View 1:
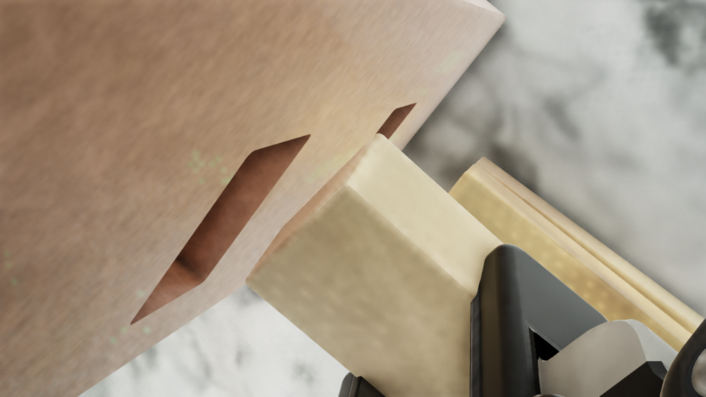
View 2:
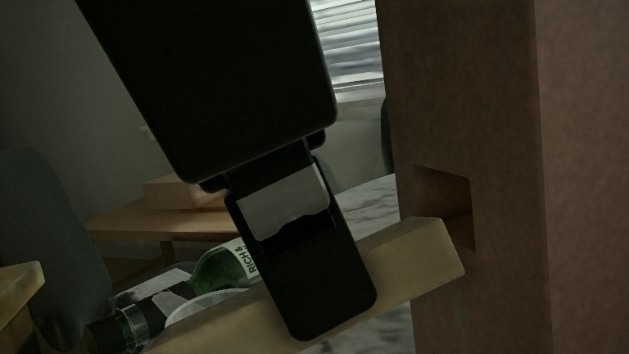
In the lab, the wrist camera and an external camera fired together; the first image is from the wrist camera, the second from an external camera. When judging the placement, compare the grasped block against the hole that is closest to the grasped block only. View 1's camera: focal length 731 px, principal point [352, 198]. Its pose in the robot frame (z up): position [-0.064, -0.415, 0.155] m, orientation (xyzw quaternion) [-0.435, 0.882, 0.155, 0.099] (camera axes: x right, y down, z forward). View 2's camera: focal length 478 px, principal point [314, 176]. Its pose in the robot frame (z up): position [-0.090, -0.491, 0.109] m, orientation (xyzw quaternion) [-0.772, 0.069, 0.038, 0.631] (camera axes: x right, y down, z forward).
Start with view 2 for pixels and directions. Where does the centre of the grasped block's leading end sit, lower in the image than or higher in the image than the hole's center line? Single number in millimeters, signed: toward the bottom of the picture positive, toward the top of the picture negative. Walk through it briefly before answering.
Leading end at [436, 241], hole at [441, 204]
Gap along the axis ≈ 6.3 mm
Pushed straight in, it lands at [457, 236]
Its miss has a component of 35.3 px toward the bottom of the picture
Scale that way ≈ 3.74 px/mm
Offset = 35.3 / 3.74 = 9.4 mm
=> +9.4
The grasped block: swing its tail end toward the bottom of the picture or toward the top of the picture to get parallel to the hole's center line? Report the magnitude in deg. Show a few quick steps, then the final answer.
Leading end at [436, 241]
50 mm back along its center line: [260, 322]
If it were straight, that would be at [249, 289]
The difference has a component of 37.5 px toward the bottom of the picture
At about 4.2 px/mm, that's 37.5 / 4.2 = 8.9 mm
Its tail end leans asin(8.9 / 50) = 10° that way, so its leading end points toward the top of the picture
=> Up, 10 deg
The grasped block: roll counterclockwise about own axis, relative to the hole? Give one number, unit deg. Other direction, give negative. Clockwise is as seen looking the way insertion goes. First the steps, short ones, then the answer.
Across its leading end, its midline runs from [425, 216] to [448, 268]
Matched to the hole, that would run from [428, 217] to [445, 266]
So it's rolled about 15° counterclockwise
=> +15
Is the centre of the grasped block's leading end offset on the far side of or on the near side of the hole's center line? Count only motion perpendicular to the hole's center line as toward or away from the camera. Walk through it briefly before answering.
View 2: leading end at [436, 241], hole at [441, 204]
View 1: leading end at [309, 207], hole at [223, 226]
Let g be the gap along the axis, d the offset away from view 2's camera, and s the offset downward in view 2
s ≈ 9.5 mm
In view 2 it looks 3.5 mm out along the axis: 0.88 g + 0.47 d - 0.02 s = 3.5
In view 1 it looks -9.8 mm across the axis (down is positive): 0.65 d - 0.76 s = -9.8
Solving: g = 6.3 mm, d = -4.0 mm
=> Near side
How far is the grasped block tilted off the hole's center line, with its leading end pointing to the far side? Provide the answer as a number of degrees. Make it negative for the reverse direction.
-10
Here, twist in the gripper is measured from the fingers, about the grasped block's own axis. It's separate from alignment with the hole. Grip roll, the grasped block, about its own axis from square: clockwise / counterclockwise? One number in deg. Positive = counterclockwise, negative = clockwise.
+12
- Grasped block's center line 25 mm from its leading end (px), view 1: [441, 321]
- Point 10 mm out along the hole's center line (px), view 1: [279, 275]
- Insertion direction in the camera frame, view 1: [-0.75, -0.65, 0.12]
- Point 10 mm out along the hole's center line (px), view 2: [408, 211]
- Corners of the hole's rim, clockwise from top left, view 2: [412, 163], [469, 178], [476, 253], [418, 224]
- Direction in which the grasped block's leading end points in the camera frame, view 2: [0.91, -0.39, 0.10]
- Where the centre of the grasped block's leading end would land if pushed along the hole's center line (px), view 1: [275, 177]
